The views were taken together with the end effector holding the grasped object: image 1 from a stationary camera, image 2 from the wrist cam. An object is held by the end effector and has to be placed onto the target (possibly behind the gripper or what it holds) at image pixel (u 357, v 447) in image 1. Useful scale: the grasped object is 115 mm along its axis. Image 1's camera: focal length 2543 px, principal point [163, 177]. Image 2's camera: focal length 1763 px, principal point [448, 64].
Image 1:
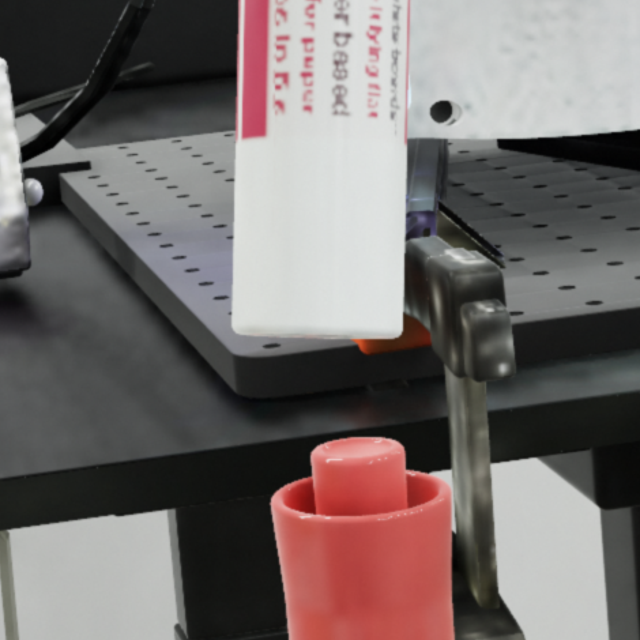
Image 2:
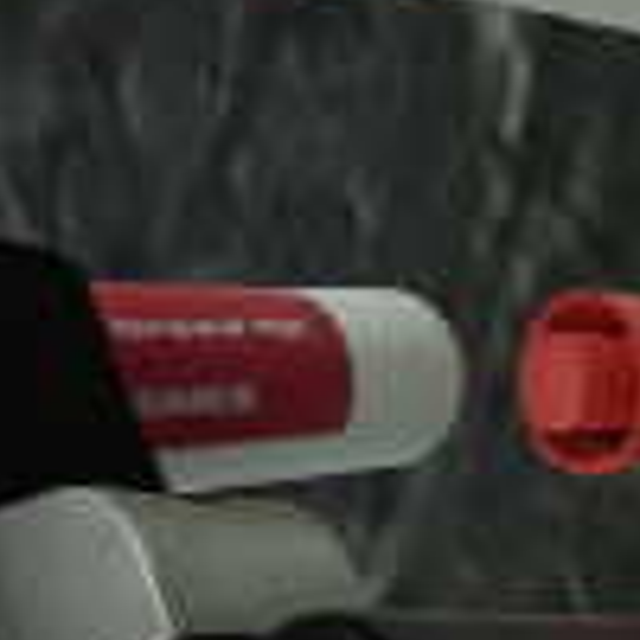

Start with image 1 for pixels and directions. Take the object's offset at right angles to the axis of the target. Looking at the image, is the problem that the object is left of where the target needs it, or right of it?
It's left of it.
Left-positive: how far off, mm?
3.2 mm
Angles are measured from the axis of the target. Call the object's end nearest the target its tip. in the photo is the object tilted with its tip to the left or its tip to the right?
left
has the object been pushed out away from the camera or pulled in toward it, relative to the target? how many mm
pulled in toward the camera, 7.8 mm
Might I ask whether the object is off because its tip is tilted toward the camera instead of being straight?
Yes
